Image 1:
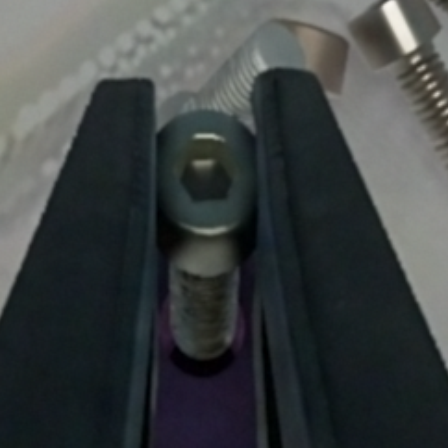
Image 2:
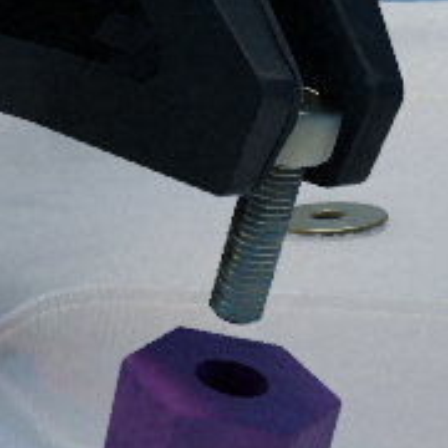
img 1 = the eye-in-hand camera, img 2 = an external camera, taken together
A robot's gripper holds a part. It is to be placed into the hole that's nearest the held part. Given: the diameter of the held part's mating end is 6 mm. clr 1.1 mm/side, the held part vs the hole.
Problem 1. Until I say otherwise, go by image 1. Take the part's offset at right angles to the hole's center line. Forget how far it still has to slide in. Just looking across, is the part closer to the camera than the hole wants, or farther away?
closer
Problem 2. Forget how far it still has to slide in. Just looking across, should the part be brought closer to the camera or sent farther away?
farther away
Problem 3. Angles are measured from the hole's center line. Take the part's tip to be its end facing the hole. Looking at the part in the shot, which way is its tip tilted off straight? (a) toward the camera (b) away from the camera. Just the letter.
a
